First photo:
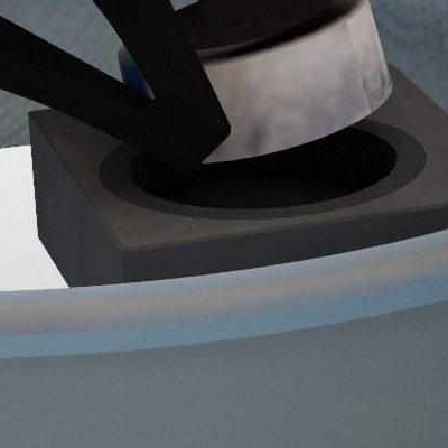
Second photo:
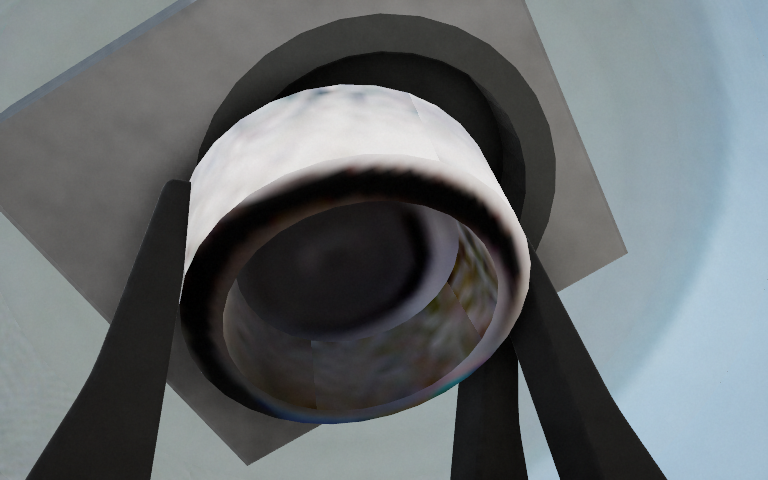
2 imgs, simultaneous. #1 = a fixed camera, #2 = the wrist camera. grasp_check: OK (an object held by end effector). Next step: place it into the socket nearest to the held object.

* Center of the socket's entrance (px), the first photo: (261, 162)
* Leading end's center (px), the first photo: (262, 113)
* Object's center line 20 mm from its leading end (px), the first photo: (241, 24)
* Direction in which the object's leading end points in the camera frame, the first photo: [0.25, 0.91, 0.32]
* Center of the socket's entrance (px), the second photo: (382, 205)
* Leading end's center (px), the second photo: (343, 233)
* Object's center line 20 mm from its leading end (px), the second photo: (363, 309)
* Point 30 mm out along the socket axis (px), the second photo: (417, 284)
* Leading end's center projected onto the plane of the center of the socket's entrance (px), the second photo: (337, 215)
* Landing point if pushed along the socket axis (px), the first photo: (264, 149)
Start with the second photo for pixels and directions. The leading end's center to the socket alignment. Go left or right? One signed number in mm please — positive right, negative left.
+8.5
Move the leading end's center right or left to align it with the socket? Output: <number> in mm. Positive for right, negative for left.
+8.5
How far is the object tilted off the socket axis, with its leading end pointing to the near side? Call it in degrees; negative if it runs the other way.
+10
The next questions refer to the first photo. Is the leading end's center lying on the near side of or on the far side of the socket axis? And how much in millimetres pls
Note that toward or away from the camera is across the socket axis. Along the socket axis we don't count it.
Far side, 8.5 mm
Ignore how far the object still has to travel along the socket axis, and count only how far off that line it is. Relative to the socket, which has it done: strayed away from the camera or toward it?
away
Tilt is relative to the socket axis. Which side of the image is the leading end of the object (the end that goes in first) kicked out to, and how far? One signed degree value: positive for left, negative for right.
-10°
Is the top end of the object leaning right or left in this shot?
Left.
